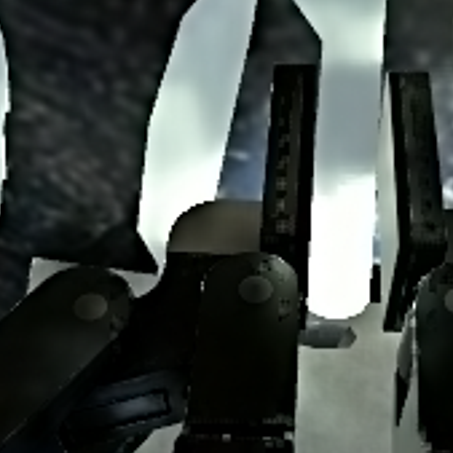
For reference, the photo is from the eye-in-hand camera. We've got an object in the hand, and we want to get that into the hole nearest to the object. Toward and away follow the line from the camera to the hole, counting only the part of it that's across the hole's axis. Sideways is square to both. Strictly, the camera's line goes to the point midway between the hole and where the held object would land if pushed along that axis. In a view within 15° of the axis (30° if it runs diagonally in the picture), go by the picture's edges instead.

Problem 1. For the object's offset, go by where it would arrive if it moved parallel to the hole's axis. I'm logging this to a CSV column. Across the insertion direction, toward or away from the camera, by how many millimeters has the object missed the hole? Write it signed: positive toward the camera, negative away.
-1.0

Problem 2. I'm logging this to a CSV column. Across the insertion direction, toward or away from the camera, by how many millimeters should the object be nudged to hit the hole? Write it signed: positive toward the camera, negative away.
1.0

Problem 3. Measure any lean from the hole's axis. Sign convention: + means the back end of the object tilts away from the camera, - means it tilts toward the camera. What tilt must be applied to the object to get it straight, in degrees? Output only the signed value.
-7

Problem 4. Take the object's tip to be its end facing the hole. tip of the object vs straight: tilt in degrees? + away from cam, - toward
-7°

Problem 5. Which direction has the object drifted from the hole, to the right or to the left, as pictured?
It has drifted to the right.

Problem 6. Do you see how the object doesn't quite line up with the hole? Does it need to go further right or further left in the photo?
It needs to go further left.

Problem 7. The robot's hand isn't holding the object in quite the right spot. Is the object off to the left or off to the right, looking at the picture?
It's off to the right.

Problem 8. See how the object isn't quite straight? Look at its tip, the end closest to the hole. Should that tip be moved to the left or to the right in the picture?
Left
